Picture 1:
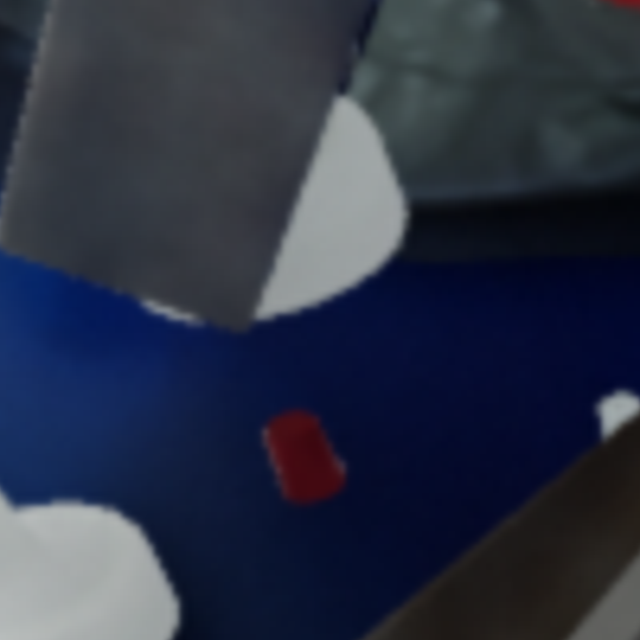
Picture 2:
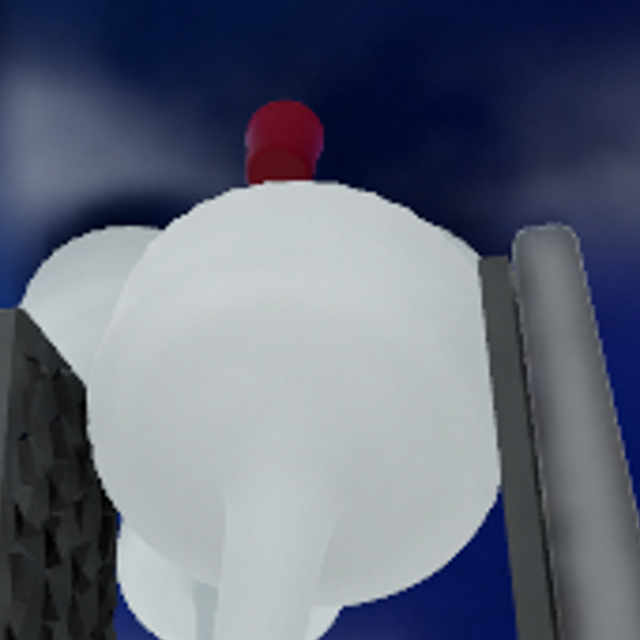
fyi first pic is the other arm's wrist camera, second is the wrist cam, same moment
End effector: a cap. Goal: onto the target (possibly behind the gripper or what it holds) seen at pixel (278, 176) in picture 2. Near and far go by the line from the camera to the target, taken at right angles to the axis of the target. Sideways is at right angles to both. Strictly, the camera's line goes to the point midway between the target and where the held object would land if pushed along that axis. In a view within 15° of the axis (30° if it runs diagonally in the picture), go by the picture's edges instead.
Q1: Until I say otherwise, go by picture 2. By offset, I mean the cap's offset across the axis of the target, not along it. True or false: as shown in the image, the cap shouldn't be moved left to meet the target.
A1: False
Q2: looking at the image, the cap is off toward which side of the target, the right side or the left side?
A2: the right side
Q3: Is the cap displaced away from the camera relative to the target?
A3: Yes
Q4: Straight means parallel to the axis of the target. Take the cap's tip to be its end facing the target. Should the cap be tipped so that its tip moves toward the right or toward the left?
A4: Its tip should move toward the left.
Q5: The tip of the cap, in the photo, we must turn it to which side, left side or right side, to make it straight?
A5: left
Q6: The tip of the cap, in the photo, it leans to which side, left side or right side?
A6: right
